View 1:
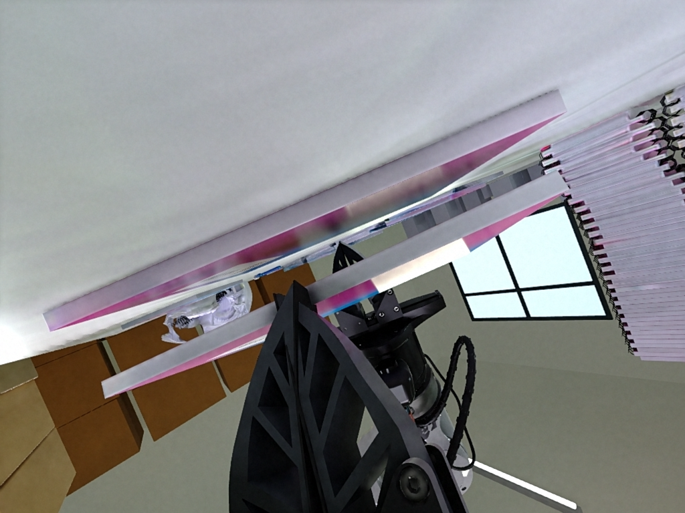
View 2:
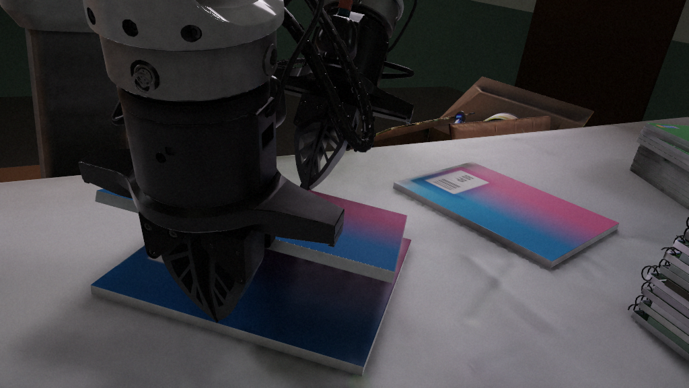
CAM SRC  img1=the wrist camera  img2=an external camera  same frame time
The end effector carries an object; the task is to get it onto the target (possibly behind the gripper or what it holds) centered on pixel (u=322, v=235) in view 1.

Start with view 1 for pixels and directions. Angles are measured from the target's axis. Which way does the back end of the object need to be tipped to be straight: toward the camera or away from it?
The back end needs to be tipped away from the camera.
